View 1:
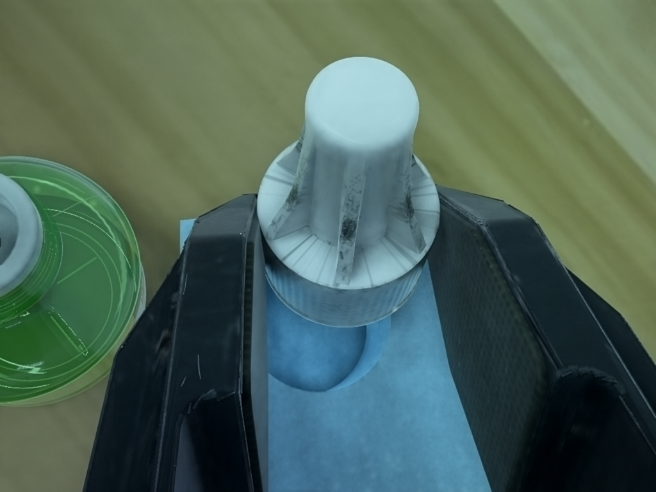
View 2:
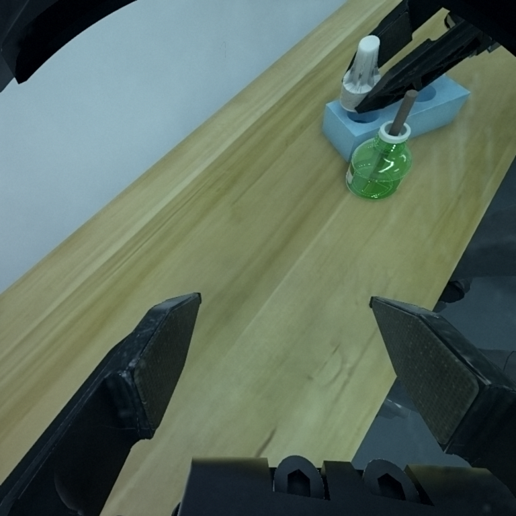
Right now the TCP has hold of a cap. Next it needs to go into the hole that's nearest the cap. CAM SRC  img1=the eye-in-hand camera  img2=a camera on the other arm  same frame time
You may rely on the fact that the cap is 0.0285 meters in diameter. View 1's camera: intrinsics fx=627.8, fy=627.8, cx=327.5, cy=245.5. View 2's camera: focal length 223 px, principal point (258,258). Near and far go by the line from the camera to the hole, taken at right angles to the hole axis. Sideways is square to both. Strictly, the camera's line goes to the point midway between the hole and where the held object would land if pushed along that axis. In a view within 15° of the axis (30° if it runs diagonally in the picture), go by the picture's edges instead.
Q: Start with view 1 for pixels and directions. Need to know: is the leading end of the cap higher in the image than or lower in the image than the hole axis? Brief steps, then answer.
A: Leading end at (342,249), hole at (317,313)
Gap along the axis ≈ 13.8 mm
Pushed straight in, it lands at (325,268)
Its miss has a component of 45.8 px up in the image
Scale that way ≈ 5.05 px/mm
Offset = 45.8 / 5.05 = 9.1 mm
Answer: higher
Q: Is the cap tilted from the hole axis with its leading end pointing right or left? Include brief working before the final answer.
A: Leading end at (342,249)
30 mm back along its center line: (355,157)
If it were straight, that would be at (398,190)
The difference has a component of 41.1 px left
At about 7.3 px/mm, that's 41.1 / 7.3 = 5.6 mm
Its tail end leans asin(5.6 / 30) = 11° that way, so its leading end points right
Answer: right
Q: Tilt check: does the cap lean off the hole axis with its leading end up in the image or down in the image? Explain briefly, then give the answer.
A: Leading end at (342,249)
30 mm back along its center line: (355,157)
If it were straight, that would be at (398,190)
The difference has a component of 31.6 px up in the image
At about 7.06 px/mm, that's 31.6 / 7.06 = 4.5 mm
Its tail end leans asin(4.5 / 30) = 9° that way, so its leading end points down in the image
Answer: down
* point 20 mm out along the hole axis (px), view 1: (343,293)
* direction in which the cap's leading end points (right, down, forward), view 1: [-0.03, 0.41, 0.91]
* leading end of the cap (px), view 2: (357,98)
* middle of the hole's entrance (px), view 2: (363,112)
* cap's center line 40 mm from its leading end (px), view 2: (368,46)
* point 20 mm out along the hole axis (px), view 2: (370,88)
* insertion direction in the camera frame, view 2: [0.12, 0.42, 0.90]
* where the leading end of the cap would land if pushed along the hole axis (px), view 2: (353,114)
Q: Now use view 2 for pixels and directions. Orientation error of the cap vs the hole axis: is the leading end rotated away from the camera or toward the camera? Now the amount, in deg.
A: away, 14 degrees
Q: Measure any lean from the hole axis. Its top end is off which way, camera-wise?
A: Toward the camera.
